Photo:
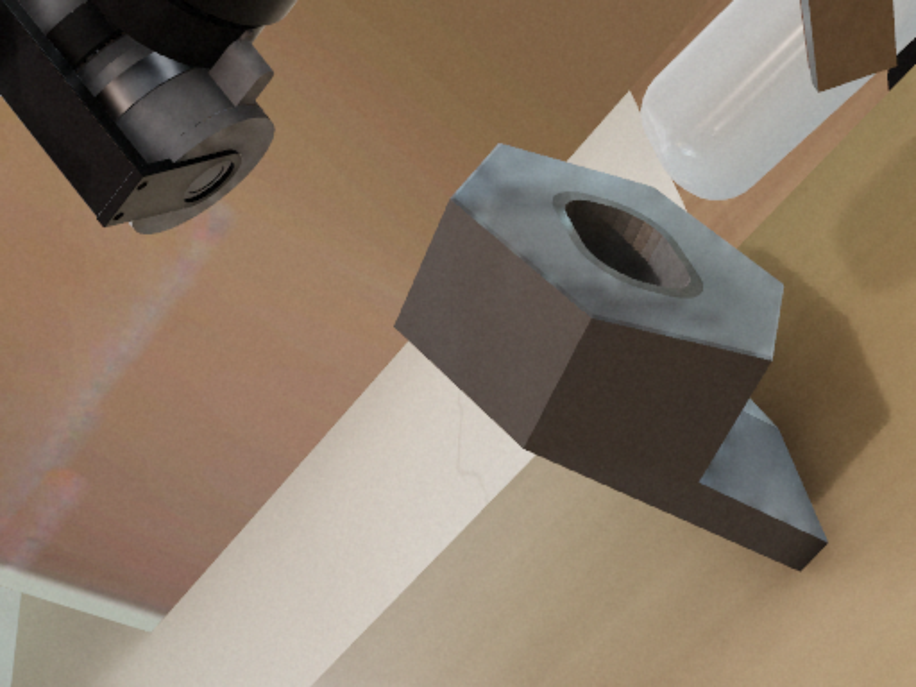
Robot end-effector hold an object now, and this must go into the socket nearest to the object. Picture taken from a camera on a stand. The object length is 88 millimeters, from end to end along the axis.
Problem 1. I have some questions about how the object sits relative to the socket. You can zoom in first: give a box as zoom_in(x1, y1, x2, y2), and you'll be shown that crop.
zoom_in(420, 0, 880, 460)
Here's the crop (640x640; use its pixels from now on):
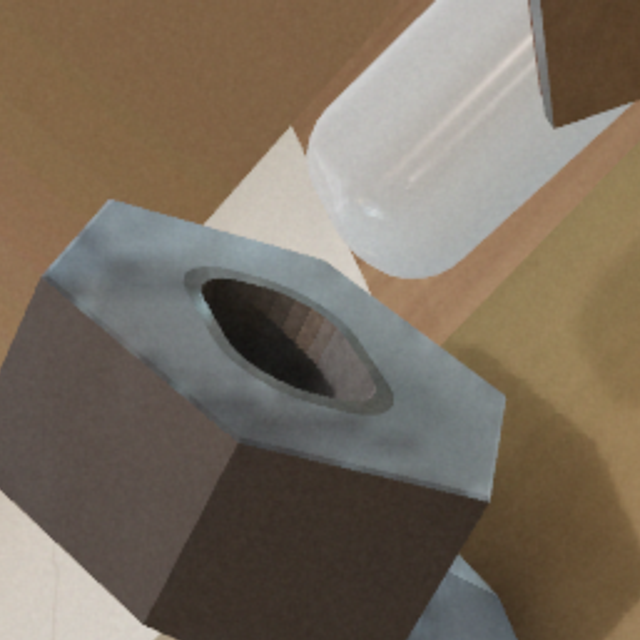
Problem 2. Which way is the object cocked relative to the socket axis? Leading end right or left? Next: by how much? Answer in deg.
19.1 deg left
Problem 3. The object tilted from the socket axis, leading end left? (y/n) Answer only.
Yes
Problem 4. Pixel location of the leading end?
[344, 229]
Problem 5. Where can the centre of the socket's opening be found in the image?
[287, 337]
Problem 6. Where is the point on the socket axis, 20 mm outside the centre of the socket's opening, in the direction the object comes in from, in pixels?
[341, 233]
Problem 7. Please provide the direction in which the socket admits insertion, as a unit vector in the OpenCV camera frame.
[-0.38, 0.80, 0.47]
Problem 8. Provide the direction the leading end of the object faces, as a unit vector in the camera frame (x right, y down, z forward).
[-0.66, 0.64, 0.39]
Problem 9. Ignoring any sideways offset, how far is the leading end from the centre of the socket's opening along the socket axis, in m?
0.021 m
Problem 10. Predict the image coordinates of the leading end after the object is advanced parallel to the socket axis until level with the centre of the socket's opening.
[288, 338]
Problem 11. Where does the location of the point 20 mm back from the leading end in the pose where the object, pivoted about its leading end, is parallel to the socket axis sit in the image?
[401, 119]
